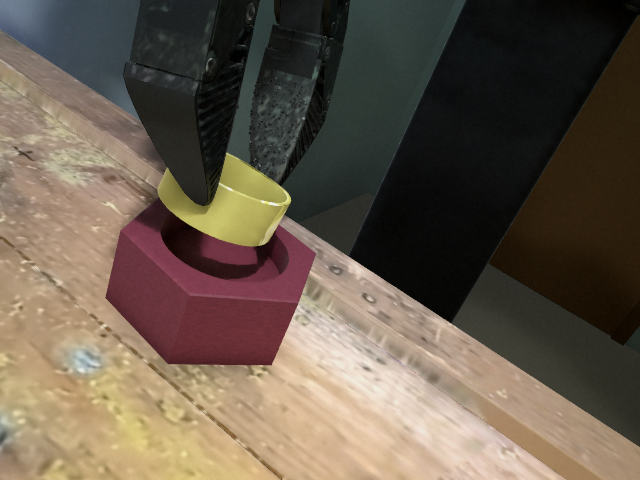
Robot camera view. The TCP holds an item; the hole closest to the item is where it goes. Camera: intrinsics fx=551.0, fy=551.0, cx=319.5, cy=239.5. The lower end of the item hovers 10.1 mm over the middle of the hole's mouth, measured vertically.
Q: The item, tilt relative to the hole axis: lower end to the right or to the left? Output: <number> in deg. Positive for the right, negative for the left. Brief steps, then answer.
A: Lower end at (215, 213)
20 mm back along its center line: (236, 173)
If it were straight, that would be at (228, 172)
The difference has a component of 7.7 px to the right
At about 2.47 px/mm, that's 7.7 / 2.47 = 3.1 mm
Its rear end leans asin(3.1 / 20) = 9° that way, so its lower end points to the left
Final answer: -9
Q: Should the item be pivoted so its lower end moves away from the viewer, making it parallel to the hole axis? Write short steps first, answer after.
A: If it were straight, the item would be seen about 62° from end-on
It's seen about 70° from end-on
Its rear end leans 70 - 62 = 8° away from the viewer, so its lower end points toward the viewer
Final answer: Yes
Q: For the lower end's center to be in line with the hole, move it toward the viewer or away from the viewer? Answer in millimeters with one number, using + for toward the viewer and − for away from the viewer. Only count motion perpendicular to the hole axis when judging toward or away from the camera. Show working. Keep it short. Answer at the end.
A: Lower end at (215, 213), hole at (227, 241)
Gap along the axis ≈ 10.1 mm
Pushed straight in, it lands at (209, 233)
Its miss has a component of 2.9 px away from the viewer
Scale that way ≈ 1.17 px/mm
Offset = 2.9 / 1.17 = 2.5 mm
Final answer: 2.5
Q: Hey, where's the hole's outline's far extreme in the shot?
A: (235, 212)
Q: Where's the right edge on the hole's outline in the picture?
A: (289, 261)
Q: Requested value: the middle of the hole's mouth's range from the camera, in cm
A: 24.2 cm
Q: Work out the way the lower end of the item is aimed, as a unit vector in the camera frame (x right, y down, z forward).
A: [-0.49, 0.82, 0.30]
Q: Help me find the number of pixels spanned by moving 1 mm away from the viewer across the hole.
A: 1.2
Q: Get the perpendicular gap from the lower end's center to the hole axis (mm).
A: 8.8
